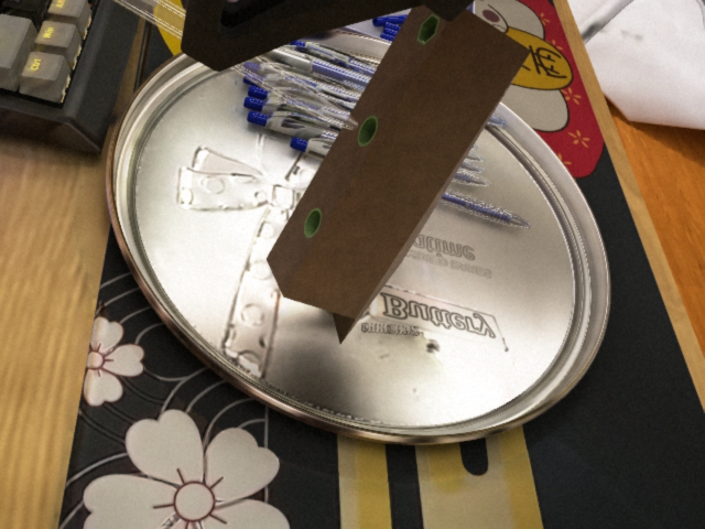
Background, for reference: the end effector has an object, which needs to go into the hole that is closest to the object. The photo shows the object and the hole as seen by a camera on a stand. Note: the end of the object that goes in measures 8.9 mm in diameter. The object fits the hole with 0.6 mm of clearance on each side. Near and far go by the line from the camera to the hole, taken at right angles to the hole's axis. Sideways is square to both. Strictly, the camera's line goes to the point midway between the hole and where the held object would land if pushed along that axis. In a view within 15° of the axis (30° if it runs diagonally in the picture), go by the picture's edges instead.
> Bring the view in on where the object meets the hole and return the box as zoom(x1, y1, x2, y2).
zoom(280, 50, 430, 200)
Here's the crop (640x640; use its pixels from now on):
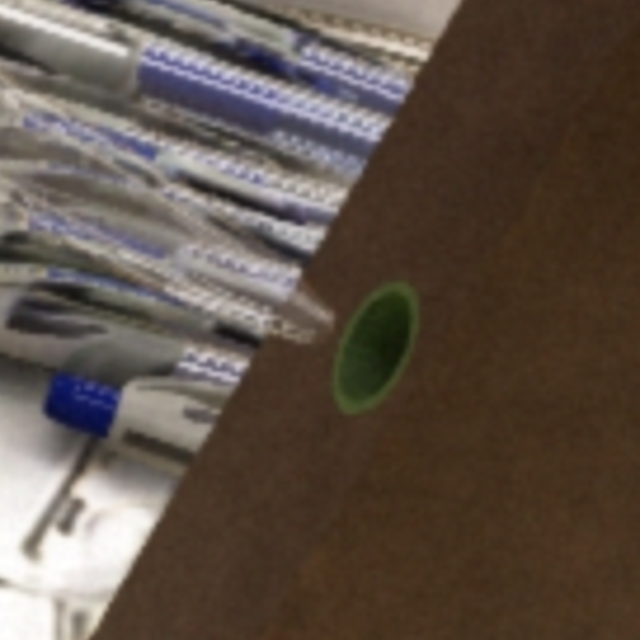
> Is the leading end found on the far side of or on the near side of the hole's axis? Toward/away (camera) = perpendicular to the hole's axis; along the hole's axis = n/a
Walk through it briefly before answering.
Leading end at x=322, y=327, hole at x=375, y=347
Gap along the axis ≈ 6.8 mm
Pushed straight in, it lands at x=385, y=358
Its miss has a component of 13.9 px to the near side
Scale that way ≈ 5.73 px/mm
Offset = 13.9 / 5.73 = 2.4 mm
Answer: near side
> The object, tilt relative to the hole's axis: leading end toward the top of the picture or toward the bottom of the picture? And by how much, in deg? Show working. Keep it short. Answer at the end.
Leading end at x=322, y=327
30 mm back along its center line: x=32, y=157
If it were straight, that would be at x=22, y=185
The difference has a component of 29.4 px toward the top of the picture
At about 12.73 px/mm, that's 29.4 / 12.73 = 2.3 mm
Its back end leans asin(2.3 / 30) = 4° that way, so its leading end points toward the bottom of the picture
Answer: down, 4°
